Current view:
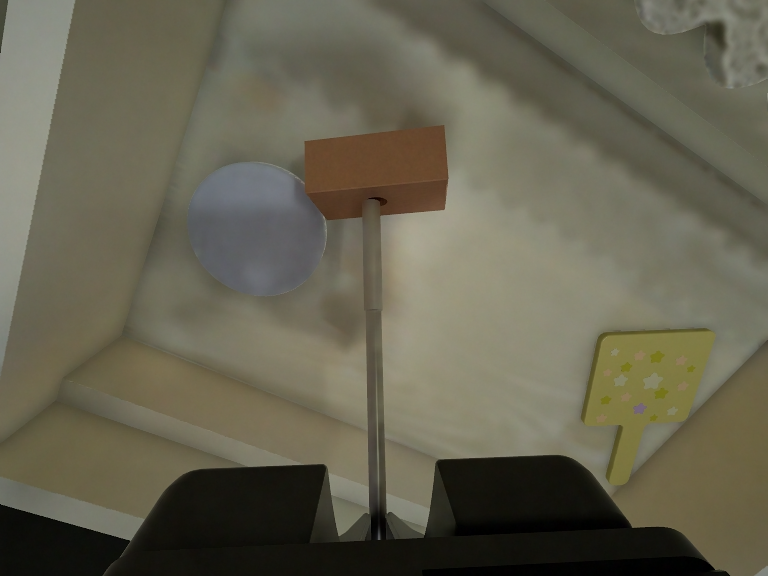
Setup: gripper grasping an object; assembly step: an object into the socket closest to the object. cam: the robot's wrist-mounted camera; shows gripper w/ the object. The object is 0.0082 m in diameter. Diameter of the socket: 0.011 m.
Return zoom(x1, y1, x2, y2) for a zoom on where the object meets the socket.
zoom(310, 150, 430, 270)
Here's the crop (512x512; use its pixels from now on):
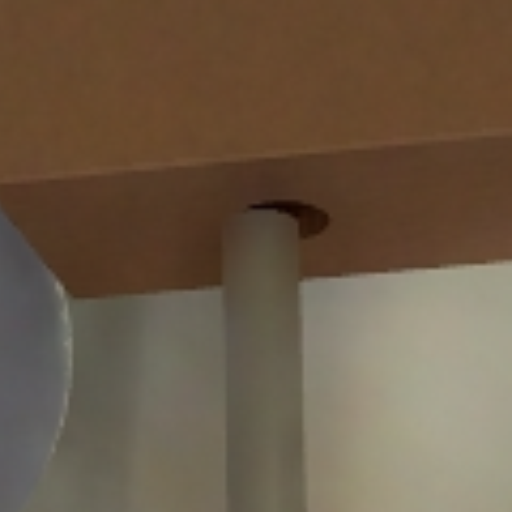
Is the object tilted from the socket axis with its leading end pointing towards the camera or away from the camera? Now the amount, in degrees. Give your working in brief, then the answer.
If it were straight, the object would be seen about 66° from end-on
It's seen about 66° from end-on
Its tail end leans 66 - 66 = 0°
Final answer: 0°
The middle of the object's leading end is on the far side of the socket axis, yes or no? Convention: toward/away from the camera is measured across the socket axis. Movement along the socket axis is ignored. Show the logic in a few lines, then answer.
Leading end at (260, 226), socket at (280, 222)
Gap along the axis ≈ 3.0 mm
Pushed straight in, it lands at (259, 199)
Its miss has a component of 23.4 px towards the camera
Scale that way ≈ 3.83 px/mm
Offset = 23.4 / 3.83 = 6.1 mm
Final answer: No
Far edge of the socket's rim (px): (280, 242)
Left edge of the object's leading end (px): (222, 226)
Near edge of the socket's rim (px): (280, 201)
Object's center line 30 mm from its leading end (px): (266, 497)
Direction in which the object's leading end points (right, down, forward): [-0.03, -0.98, 0.18]
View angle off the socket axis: 66°
